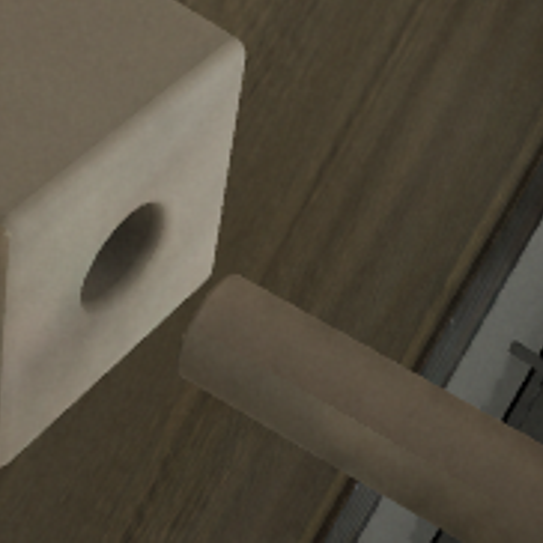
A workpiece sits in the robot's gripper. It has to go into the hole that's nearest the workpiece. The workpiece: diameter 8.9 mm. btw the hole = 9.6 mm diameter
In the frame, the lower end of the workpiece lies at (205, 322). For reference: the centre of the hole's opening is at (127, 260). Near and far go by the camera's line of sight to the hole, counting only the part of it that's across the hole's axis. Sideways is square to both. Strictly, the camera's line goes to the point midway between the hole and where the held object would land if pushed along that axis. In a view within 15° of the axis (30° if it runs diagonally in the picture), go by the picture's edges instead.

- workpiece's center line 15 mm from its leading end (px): (374, 419)
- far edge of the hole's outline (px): (146, 273)
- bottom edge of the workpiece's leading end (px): (177, 373)
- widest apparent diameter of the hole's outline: 127 px
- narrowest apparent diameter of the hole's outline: 47 px
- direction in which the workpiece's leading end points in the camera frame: [-0.84, -0.42, 0.34]
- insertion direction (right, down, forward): [-0.79, -0.47, 0.40]
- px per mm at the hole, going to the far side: 4.6

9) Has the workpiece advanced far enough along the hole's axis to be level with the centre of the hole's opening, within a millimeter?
no
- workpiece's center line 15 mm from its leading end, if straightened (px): (363, 434)
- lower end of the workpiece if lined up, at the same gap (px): (220, 325)
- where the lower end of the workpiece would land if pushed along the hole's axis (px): (110, 255)

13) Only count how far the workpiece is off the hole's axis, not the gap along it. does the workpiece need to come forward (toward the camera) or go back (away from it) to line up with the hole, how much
back, 3 mm

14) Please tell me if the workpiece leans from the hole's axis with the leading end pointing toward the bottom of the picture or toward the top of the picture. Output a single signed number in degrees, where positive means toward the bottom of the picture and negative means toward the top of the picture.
5

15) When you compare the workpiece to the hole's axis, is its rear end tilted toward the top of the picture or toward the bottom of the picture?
up

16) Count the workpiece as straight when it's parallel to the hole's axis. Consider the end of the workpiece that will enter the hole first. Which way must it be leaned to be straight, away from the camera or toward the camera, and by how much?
Away from the camera, 3°

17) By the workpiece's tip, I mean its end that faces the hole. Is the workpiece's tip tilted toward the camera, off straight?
Yes.
